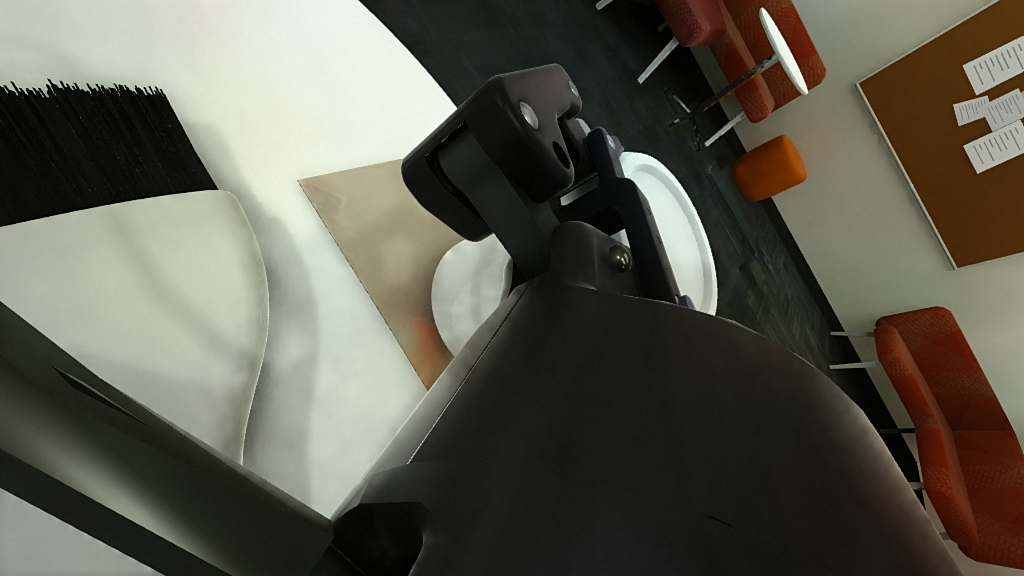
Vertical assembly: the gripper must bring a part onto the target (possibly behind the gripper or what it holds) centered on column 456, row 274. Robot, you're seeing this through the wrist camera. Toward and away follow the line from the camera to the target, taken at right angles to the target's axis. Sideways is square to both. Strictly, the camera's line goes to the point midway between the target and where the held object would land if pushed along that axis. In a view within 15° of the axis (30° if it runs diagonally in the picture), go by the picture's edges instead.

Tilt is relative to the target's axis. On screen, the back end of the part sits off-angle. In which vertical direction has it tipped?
Down

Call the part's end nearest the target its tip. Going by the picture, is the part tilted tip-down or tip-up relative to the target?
tip-up

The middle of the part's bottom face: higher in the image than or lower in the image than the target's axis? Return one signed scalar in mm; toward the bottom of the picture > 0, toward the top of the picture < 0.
30

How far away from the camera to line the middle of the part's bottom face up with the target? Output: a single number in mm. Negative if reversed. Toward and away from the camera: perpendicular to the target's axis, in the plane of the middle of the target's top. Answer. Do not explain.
-8

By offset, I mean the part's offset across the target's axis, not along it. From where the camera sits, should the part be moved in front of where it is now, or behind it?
in front
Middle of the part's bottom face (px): (494, 306)
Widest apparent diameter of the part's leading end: 142 px
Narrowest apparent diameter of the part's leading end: 109 px
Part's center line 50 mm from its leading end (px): (548, 286)
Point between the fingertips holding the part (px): (648, 234)
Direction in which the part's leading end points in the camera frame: [-0.63, 0.26, 0.73]
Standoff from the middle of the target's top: 7 mm
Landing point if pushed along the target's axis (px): (487, 309)
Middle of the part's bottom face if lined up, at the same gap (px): (462, 270)
